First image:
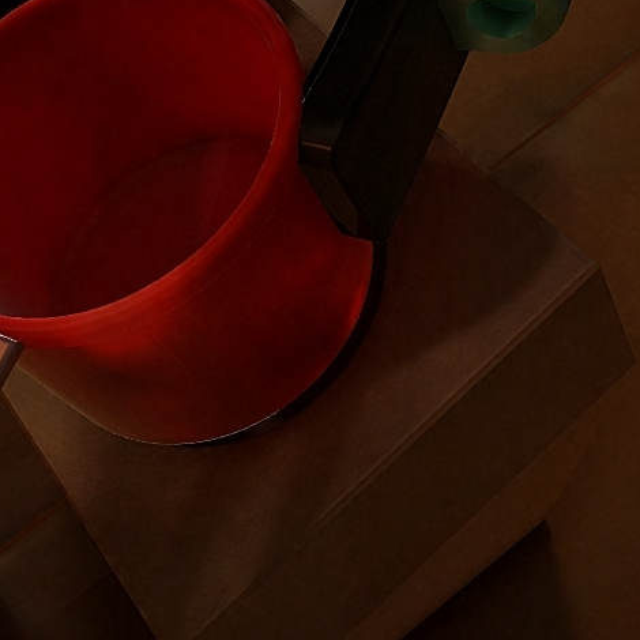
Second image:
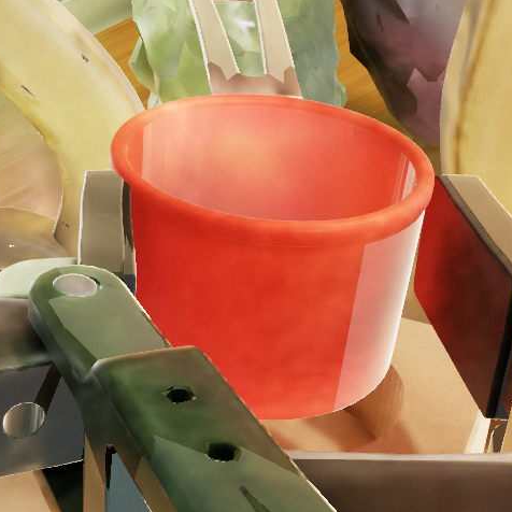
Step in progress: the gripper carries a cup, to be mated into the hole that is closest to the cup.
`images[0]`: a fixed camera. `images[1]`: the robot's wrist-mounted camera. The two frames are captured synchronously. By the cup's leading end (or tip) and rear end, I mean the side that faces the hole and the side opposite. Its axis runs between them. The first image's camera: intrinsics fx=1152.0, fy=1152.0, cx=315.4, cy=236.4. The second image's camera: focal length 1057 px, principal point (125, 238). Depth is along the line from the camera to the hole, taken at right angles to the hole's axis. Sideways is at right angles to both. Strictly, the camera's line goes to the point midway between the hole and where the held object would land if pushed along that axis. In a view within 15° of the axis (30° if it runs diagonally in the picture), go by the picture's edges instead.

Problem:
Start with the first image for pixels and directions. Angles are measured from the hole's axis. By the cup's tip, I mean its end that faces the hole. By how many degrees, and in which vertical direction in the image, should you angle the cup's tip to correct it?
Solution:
5° up

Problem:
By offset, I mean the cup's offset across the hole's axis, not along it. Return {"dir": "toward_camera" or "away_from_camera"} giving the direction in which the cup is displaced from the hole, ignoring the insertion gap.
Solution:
{"dir": "toward_camera"}

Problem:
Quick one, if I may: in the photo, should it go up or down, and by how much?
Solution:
Up, 1.7 mm

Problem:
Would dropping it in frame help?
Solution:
No

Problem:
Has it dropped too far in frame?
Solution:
Yes
